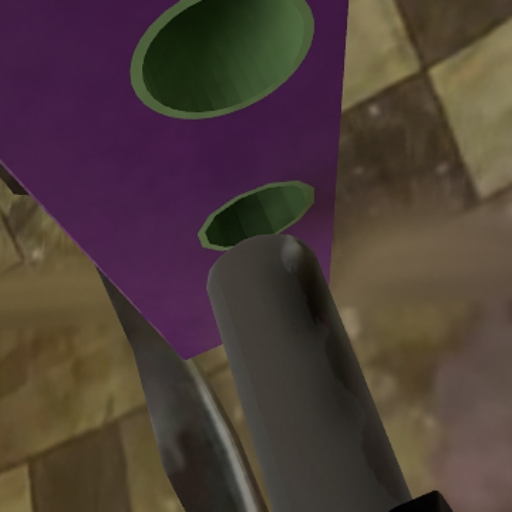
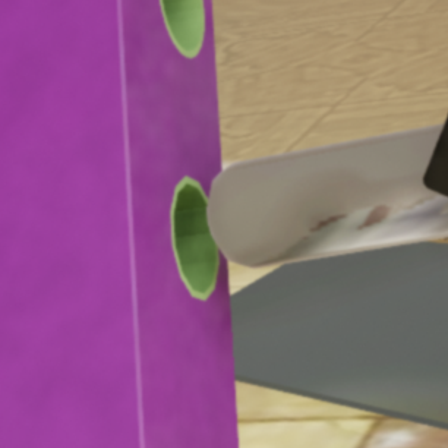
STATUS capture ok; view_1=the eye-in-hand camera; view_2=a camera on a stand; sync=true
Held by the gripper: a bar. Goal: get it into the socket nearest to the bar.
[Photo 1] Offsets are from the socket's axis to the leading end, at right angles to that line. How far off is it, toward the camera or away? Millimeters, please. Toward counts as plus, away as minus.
+3 mm
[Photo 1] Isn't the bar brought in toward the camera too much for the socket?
Yes
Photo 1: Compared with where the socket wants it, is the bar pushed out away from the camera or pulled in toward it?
Pulled in
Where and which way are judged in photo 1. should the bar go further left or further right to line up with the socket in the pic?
further right
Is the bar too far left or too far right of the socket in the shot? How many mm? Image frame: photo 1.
Left, 3 mm
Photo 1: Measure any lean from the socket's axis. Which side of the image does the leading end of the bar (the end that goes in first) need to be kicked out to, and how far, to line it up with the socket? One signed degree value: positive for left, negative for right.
3.8°
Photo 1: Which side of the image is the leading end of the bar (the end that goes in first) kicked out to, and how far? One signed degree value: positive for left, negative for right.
-3.8°
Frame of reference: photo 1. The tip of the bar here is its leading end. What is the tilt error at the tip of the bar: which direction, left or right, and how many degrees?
Right, 3.8°
